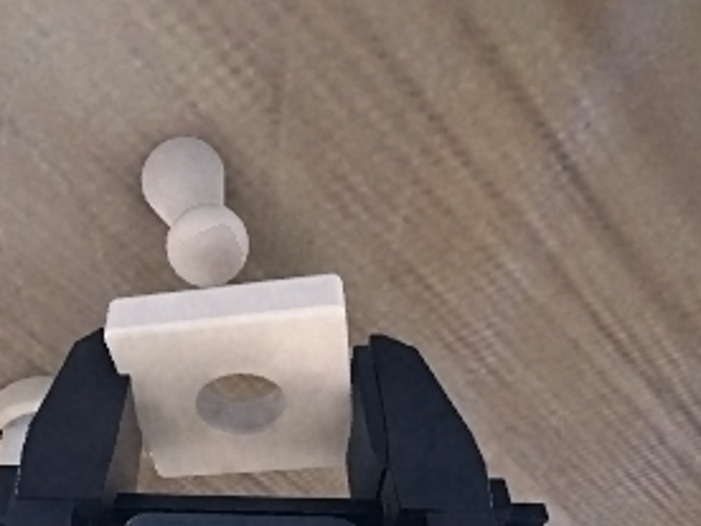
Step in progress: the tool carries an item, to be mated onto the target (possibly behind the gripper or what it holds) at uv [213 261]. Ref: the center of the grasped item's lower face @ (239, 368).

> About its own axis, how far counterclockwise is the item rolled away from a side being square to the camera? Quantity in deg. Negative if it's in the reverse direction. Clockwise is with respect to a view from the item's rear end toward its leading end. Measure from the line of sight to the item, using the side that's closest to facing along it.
+9

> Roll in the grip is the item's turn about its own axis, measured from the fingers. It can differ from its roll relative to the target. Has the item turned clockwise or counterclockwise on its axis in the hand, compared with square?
Counterclockwise

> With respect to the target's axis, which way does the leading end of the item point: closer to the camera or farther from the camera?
Closer

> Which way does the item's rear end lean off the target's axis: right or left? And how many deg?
14° left

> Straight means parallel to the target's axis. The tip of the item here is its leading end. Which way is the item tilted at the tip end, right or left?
Right

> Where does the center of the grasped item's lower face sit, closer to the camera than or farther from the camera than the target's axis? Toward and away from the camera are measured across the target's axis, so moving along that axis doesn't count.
Farther

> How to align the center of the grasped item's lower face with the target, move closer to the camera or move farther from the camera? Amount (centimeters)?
0.9 cm closer

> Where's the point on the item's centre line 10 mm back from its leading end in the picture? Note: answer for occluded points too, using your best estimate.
(239, 405)

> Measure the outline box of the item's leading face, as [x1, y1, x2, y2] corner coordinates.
[107, 267, 352, 445]

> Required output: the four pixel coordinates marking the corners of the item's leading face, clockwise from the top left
(107, 296), (340, 267), (352, 429), (162, 445)

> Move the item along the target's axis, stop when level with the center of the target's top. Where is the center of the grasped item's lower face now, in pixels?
(215, 298)
